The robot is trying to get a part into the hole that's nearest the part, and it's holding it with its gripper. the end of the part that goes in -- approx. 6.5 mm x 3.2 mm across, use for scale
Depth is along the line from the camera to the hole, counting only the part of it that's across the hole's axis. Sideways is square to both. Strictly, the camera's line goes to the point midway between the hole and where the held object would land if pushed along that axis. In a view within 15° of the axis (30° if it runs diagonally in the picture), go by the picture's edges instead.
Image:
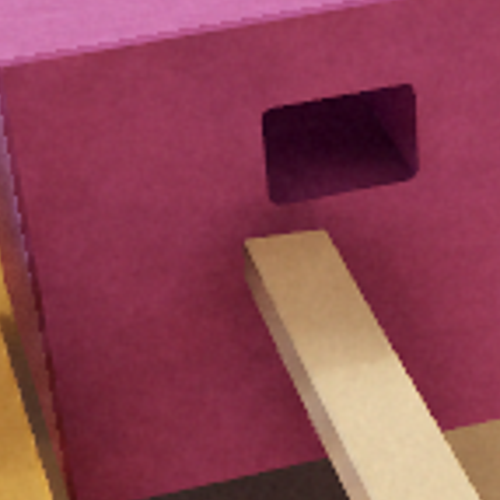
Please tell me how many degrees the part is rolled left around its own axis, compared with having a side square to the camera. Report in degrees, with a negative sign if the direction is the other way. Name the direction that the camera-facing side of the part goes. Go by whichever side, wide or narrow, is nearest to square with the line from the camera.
-26
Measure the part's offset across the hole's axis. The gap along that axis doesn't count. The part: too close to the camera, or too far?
Too far
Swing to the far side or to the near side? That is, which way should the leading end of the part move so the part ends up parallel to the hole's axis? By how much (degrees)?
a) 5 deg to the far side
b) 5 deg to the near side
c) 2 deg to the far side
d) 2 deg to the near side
d
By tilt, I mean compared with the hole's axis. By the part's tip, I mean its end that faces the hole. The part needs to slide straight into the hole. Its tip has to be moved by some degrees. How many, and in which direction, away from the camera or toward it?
2 degrees, toward the camera.
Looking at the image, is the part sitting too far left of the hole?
Yes
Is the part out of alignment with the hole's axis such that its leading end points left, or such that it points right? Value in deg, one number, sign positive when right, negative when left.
-2
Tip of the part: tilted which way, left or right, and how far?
2° to the left
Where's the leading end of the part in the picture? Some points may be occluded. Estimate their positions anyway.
(284, 254)
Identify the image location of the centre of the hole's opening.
(341, 145)
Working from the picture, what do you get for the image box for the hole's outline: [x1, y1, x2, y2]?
[260, 81, 419, 207]
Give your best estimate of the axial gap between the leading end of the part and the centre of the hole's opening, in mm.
1.9
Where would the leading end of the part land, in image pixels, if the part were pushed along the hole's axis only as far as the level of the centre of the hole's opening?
(277, 241)
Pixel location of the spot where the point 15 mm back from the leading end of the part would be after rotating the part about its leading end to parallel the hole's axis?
(346, 371)
